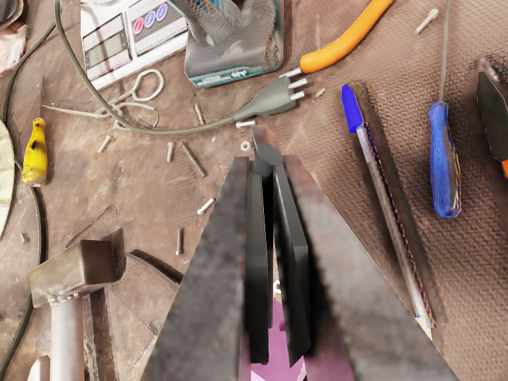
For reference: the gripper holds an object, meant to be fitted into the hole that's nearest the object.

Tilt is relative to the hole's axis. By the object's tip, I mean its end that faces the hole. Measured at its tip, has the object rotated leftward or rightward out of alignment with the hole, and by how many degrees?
Rightward, 9.7°
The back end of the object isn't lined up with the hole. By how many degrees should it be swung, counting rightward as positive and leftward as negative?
+9.7°
